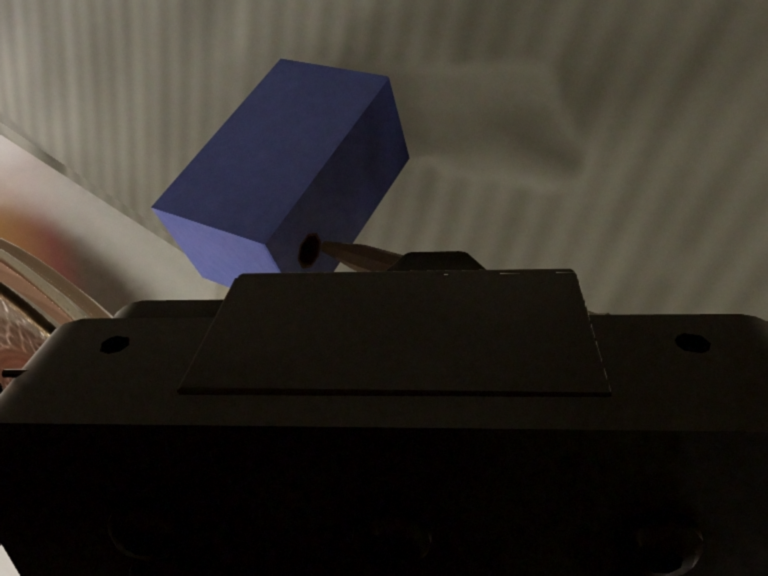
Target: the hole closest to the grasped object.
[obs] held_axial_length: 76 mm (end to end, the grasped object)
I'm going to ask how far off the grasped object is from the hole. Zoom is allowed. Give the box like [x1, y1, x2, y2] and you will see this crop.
[240, 150, 400, 310]
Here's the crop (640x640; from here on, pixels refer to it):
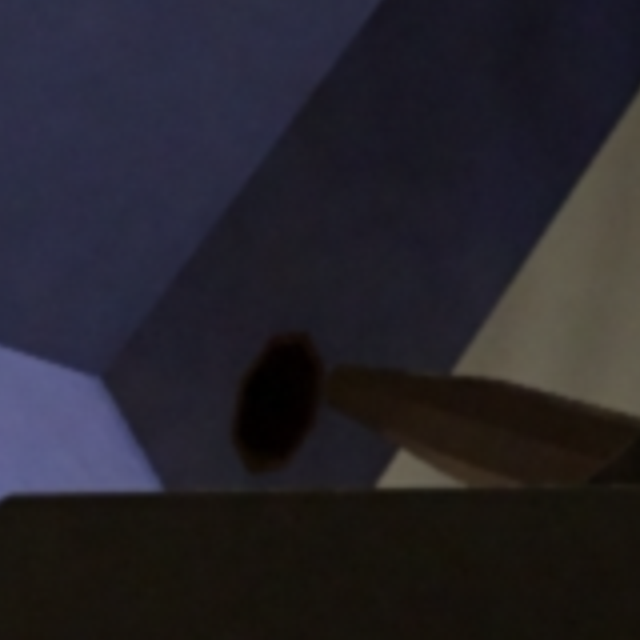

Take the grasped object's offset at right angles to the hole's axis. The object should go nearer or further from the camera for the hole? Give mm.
Further, 2.1 mm.

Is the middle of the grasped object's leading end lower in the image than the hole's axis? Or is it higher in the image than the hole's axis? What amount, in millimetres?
2.3 mm higher

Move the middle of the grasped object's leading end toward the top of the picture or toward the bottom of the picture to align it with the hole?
down

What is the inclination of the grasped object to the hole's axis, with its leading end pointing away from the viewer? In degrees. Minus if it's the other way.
6

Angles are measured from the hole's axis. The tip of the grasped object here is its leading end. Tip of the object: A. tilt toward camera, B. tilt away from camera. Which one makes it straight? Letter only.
A

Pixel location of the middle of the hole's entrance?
(278, 403)

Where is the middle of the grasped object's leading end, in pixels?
(335, 384)

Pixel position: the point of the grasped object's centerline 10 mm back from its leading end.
(454, 422)

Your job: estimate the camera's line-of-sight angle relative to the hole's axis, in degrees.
57

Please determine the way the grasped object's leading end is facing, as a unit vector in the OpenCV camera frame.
[-0.80, -0.27, 0.54]

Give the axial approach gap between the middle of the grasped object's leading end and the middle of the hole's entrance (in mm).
5.1

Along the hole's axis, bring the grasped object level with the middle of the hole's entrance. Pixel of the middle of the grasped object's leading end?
(272, 364)

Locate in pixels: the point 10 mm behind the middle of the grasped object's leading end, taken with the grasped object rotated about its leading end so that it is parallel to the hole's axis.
(463, 424)

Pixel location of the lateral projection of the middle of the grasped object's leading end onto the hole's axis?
(340, 423)

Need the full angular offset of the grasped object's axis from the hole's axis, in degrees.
6
